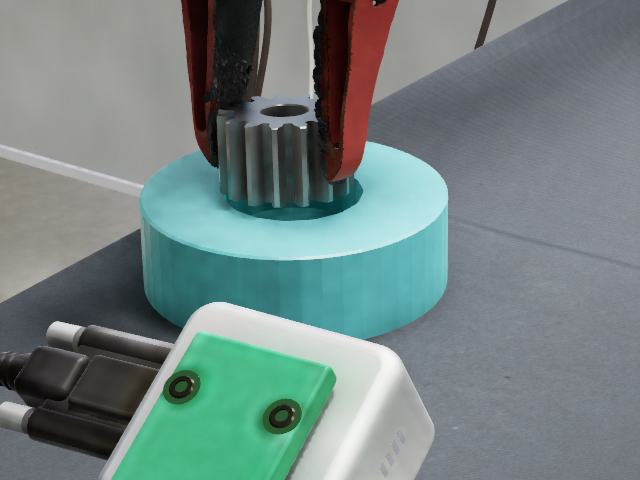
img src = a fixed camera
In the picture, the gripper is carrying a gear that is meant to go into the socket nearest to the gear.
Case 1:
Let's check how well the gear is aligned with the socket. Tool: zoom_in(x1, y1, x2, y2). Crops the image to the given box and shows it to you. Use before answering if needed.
zoom_in(180, 40, 440, 300)
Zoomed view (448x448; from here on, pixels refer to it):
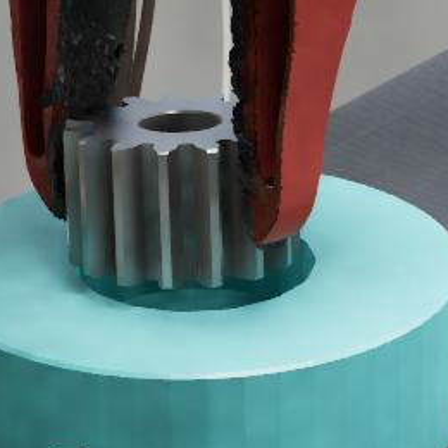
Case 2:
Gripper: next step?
Swing the gear's upper end 7 degrees toward the viewer, pivoting on its bottom. Shift the gear 2 mm to the right and 2 mm away from the viewer. Then slide it straight in.
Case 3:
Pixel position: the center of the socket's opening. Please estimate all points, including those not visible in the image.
(195, 262)
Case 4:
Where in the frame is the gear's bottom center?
(184, 255)
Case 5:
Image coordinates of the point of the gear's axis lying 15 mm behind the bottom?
(181, 176)
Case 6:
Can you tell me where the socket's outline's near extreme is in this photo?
(197, 311)
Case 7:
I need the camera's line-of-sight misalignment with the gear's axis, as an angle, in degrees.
73
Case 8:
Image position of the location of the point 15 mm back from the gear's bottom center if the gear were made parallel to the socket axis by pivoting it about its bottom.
(182, 179)
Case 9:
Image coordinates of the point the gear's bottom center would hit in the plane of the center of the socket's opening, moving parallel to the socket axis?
(184, 267)
